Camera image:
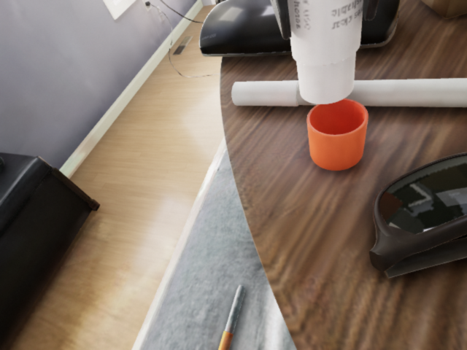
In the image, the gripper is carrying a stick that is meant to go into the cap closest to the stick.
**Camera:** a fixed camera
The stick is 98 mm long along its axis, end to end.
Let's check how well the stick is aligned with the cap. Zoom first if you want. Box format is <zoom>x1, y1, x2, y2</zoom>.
<zoom>180, 0, 420, 240</zoom>
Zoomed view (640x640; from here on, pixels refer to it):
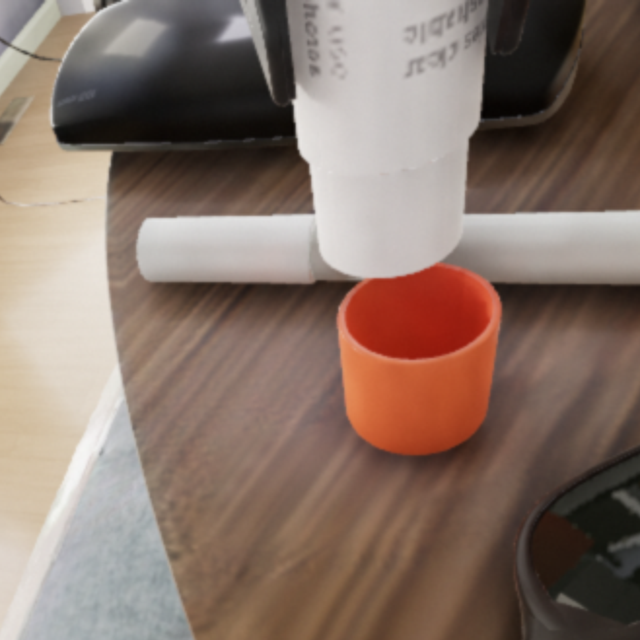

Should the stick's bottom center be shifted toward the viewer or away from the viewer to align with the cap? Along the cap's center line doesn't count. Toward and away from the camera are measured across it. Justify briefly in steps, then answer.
Bottom at (388,235), cap at (416,310)
Gap along the axis ≈ 9.2 mm
Pushed straight in, it lands at (389,277)
Its miss has a component of 34.5 px away from the viewer
Scale that way ≈ 3.69 px/mm
Offset = 34.5 / 3.69 = 9.3 mm
Answer: Toward

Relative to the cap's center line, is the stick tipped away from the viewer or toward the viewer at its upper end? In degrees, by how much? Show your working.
Bottom at (388,235)
30 mm back along its center line: (383,55)
If it were straight, that would be at (385,57)
The difference has a component of 2.3 px away from the viewer
At about 3.3 px/mm, that's 2.3 / 3.3 = 0.7 mm
Its upper end leans asin(0.7 / 30) = 1° that way, so its bottom points toward the viewer
Answer: Away, 1°

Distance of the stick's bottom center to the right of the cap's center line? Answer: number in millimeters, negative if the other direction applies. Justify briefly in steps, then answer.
Bottom at (388,235), cap at (416,310)
Gap along the axis ≈ 9.2 mm
Pushed straight in, it lands at (389,277)
Its miss has a component of 27.3 px to the left
Scale that way ≈ 5.98 px/mm
Offset = 27.3 / 5.98 = 4.6 mm
Answer: -4.6
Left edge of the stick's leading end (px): (319,242)
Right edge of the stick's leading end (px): (462,227)
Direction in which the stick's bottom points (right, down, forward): [0.27, 0.63, 0.73]
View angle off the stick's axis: 56°
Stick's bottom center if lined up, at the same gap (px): (417,267)
